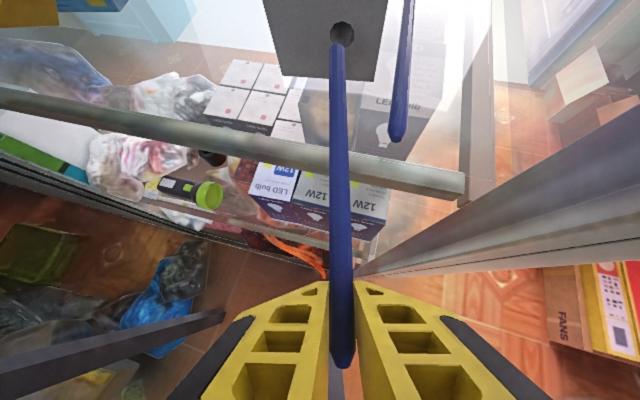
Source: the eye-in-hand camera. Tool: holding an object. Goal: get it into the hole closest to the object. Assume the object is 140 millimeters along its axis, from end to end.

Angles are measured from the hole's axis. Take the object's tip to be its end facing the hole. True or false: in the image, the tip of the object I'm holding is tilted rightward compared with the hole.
False

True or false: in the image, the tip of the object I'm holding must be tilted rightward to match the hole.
True

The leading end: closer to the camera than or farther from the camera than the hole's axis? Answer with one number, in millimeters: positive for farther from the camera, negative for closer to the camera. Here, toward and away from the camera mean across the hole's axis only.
-5.2

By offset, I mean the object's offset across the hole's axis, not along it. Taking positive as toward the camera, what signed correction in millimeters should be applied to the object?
-5.2 mm

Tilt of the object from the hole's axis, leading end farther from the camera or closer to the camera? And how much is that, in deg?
Closer, 9 degrees

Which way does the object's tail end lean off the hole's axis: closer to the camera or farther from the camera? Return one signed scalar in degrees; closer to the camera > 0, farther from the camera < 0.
-9
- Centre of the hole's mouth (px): (342, 35)
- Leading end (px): (336, 50)
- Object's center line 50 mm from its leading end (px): (338, 145)
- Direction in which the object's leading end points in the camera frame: [0.00, -0.99, 0.17]
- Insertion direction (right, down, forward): [0.19, -0.92, 0.34]
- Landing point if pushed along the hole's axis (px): (342, 24)
